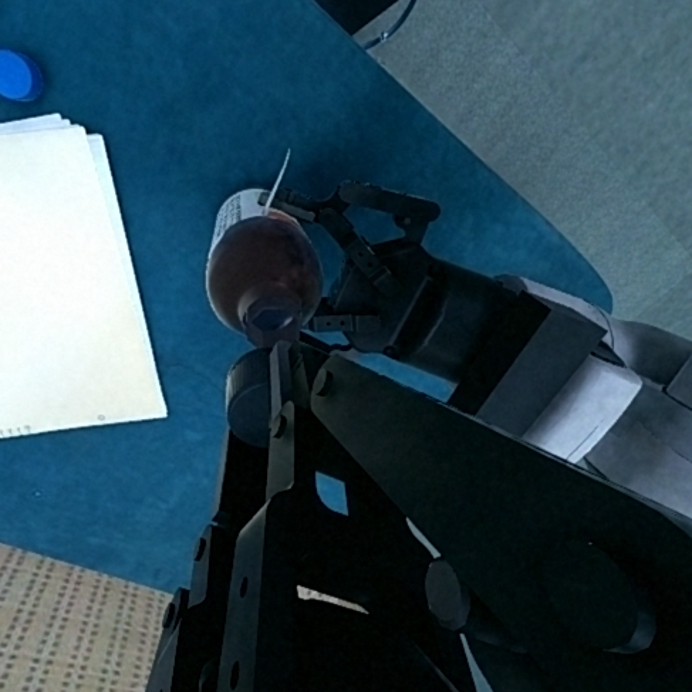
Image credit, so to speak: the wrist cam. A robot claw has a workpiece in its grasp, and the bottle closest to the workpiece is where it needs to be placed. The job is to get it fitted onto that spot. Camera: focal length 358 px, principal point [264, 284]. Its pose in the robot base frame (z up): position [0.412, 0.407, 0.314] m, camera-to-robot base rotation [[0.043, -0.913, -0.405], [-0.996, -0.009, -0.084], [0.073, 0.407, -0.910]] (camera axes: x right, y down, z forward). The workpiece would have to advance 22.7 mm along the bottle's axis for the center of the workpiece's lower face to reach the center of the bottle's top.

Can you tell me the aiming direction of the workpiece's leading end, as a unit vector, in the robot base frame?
[-0.02, -0.01, -1.00]
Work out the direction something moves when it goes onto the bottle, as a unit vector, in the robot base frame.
[0.00, 0.00, -1.00]
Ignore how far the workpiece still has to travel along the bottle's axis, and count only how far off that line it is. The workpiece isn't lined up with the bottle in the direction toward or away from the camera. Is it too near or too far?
Too far
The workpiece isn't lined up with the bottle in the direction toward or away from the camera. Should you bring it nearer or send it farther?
Nearer
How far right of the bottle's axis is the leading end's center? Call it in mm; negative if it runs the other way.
-6
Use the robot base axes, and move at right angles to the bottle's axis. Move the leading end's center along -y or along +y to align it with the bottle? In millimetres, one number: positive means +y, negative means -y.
-4
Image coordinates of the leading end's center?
[267, 380]
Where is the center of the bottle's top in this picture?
[274, 329]
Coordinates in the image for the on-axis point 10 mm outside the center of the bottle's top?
[276, 342]
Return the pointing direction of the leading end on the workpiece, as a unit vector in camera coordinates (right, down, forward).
[-0.06, -0.39, 0.92]
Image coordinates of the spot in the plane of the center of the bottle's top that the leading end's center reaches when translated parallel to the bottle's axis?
[262, 346]
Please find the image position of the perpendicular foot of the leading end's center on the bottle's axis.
[280, 362]
